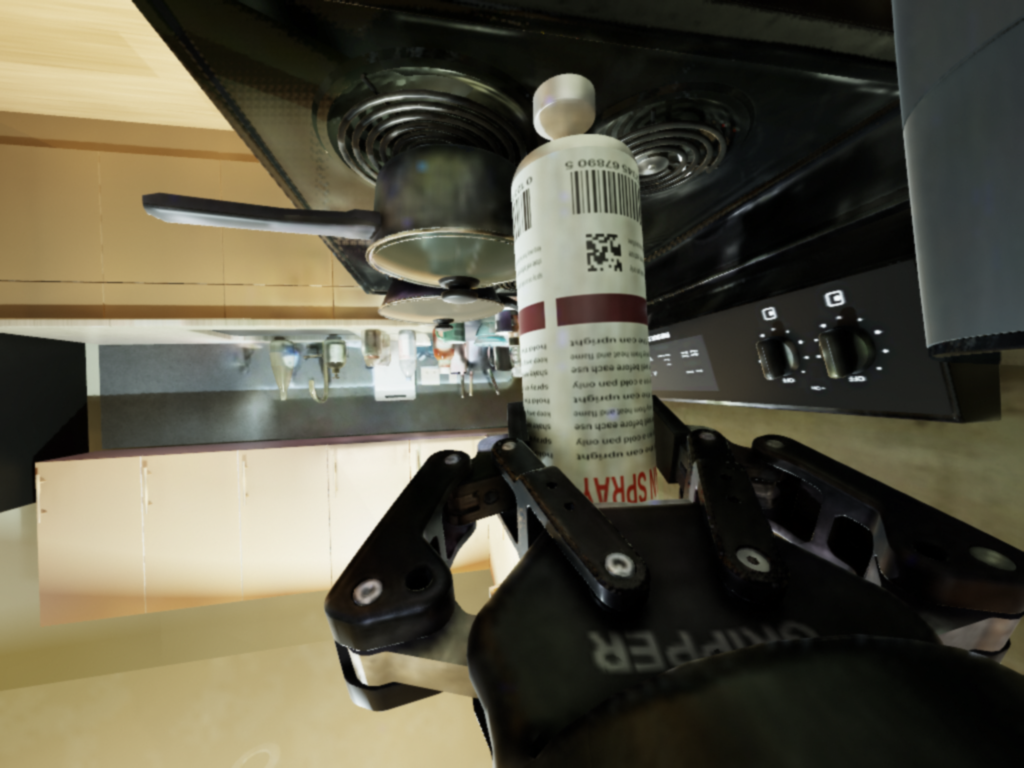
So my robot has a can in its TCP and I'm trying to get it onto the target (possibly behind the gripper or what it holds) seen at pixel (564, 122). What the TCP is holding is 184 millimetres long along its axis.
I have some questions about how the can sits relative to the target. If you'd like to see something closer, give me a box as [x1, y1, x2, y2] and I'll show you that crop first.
[400, 30, 740, 370]
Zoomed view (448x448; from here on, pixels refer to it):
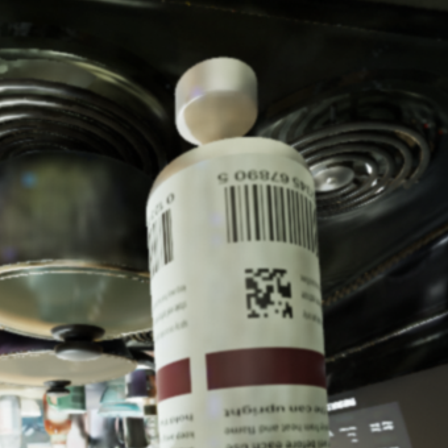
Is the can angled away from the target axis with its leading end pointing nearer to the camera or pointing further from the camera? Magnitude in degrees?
Further, 0.3 degrees
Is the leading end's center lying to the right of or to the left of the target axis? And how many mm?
Right, 2.6 mm
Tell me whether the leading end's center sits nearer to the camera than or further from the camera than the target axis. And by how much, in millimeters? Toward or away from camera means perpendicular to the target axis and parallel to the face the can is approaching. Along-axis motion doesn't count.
Further, 1.8 mm
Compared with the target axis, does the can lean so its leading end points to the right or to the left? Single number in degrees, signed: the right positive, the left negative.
-1.4
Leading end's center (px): (227, 188)
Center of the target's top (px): (216, 121)
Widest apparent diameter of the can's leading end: 162 px
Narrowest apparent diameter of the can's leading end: 89 px
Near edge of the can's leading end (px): (226, 136)
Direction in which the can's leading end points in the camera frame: [-0.06, -1.00, 0.01]
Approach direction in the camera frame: [-0.03, -1.00, 0.00]
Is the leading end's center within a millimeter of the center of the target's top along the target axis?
No
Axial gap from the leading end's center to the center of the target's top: 20.9 mm
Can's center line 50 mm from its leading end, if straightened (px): (232, 342)
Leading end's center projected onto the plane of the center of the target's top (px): (224, 124)
